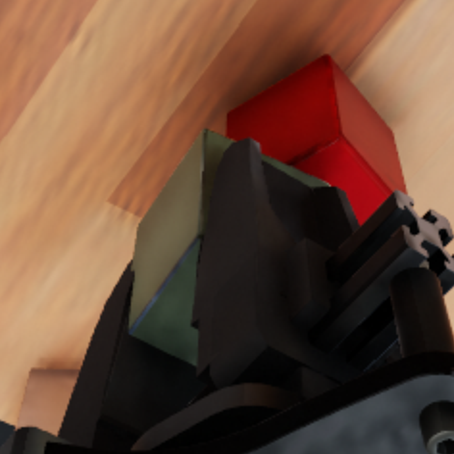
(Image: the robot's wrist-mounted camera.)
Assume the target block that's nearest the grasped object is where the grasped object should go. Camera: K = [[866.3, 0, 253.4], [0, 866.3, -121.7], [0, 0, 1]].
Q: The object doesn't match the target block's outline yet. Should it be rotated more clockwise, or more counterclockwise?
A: It should be rotated more clockwise.
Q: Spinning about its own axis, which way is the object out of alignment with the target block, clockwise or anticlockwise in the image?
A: It's out anticlockwise.
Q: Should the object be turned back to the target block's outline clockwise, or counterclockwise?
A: clockwise
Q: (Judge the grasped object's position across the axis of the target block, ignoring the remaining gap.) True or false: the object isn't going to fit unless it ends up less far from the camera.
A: False
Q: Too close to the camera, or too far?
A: Too close.
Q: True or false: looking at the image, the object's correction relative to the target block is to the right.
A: True
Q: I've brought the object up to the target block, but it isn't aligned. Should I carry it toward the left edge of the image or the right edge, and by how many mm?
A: The right edge, 17.9 mm
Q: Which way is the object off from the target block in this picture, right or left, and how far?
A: Left, 17.9 mm
